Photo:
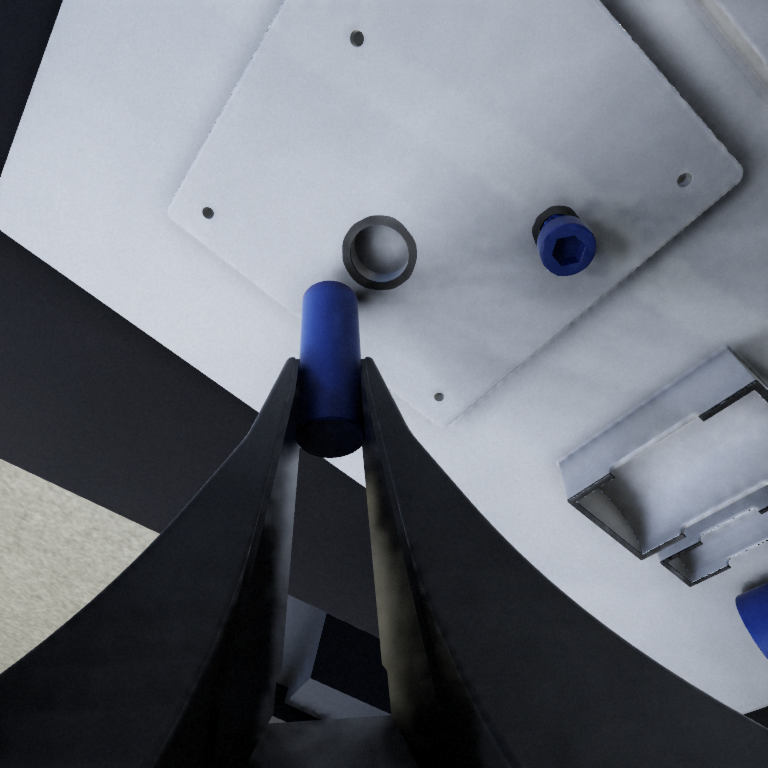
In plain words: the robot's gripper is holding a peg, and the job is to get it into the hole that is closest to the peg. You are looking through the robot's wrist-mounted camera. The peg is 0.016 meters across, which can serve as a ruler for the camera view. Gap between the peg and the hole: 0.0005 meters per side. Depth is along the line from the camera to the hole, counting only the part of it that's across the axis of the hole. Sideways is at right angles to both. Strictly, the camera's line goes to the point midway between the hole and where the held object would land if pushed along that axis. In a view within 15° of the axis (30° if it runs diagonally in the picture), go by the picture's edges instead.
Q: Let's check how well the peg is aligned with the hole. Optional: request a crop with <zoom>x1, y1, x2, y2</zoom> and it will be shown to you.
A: <zoom>110, 130, 480, 500</zoom>
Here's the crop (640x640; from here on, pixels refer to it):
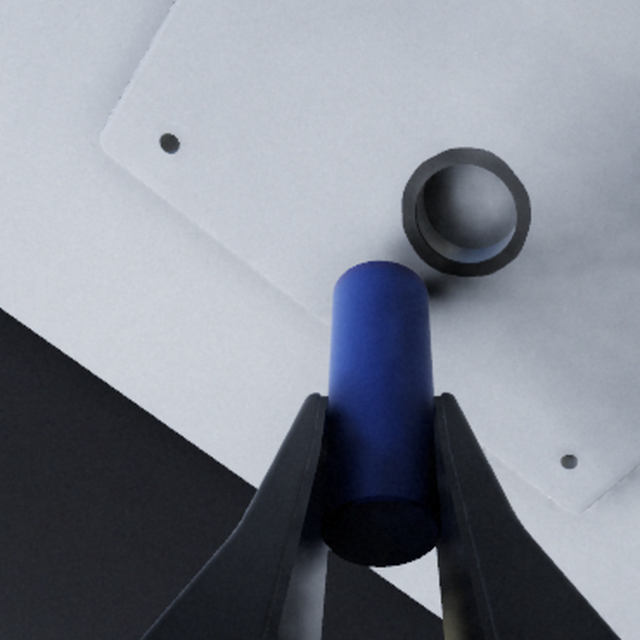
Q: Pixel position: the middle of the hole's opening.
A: (465, 216)
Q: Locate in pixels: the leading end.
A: (380, 297)
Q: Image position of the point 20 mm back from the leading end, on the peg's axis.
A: (381, 381)
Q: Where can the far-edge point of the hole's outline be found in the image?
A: (443, 259)
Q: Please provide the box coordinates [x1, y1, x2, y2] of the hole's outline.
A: [415, 164, 517, 264]
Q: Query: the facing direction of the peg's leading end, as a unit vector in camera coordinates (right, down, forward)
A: [-0.07, -0.75, 0.66]
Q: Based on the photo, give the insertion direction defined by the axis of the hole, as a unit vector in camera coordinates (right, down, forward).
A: [0.13, -0.52, 0.84]
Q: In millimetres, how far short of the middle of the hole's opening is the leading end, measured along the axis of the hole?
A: 8 mm
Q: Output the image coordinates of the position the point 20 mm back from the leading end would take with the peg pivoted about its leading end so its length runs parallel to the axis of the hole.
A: (351, 349)
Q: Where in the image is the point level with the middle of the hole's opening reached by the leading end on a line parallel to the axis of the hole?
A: (390, 280)
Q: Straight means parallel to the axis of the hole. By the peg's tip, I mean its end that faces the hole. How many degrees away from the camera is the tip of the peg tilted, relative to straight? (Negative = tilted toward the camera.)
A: -10.2°
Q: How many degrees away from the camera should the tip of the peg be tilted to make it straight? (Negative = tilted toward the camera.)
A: 10.2°
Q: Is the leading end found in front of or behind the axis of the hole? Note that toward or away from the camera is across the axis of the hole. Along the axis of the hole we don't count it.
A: Behind
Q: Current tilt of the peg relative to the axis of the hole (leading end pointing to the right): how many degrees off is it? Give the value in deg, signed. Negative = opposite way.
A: -17.8
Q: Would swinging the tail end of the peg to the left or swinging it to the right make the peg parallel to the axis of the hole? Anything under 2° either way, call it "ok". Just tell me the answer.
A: Left
